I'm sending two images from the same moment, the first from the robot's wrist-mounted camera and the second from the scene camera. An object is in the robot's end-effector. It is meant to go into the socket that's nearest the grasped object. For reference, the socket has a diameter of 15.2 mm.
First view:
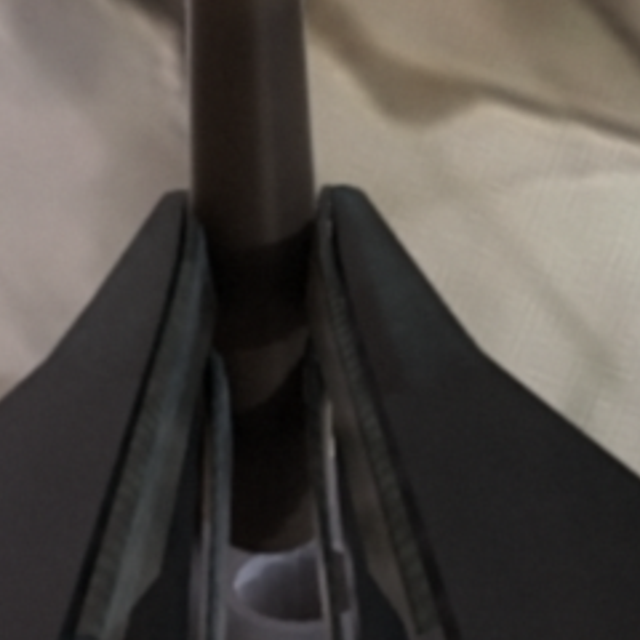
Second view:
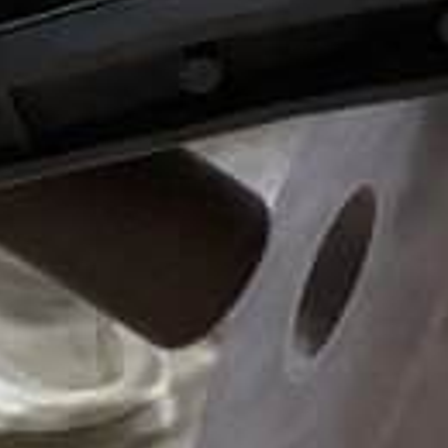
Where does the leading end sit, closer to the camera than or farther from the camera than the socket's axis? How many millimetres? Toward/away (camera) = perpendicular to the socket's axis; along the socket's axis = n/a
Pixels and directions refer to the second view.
Closer, 2.1 mm

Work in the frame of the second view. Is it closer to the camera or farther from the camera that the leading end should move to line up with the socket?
Farther

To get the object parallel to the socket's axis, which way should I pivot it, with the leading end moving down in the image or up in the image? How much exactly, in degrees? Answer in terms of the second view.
Up, 11 degrees

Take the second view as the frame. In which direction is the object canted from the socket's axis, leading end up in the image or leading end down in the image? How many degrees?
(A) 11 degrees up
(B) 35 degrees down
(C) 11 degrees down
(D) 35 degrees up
C

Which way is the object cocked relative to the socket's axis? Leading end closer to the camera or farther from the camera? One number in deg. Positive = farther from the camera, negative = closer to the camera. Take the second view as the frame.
6

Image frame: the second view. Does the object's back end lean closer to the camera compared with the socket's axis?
Yes

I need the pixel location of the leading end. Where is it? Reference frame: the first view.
[268, 517]

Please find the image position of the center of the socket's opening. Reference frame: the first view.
[301, 582]

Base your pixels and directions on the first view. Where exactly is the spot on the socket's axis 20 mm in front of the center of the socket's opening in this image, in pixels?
[297, 440]

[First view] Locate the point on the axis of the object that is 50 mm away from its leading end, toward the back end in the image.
[249, 128]

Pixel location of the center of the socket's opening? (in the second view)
[333, 274]

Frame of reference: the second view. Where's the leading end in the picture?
[225, 281]

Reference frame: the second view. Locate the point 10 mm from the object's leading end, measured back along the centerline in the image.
[117, 212]

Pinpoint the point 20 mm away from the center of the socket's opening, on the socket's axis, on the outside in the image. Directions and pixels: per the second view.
[94, 181]

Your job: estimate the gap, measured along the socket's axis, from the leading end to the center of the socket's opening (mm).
8.3 mm

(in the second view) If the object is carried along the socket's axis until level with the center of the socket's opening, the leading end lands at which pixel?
[323, 318]

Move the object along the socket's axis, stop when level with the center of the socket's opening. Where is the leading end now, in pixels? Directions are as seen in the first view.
[271, 572]
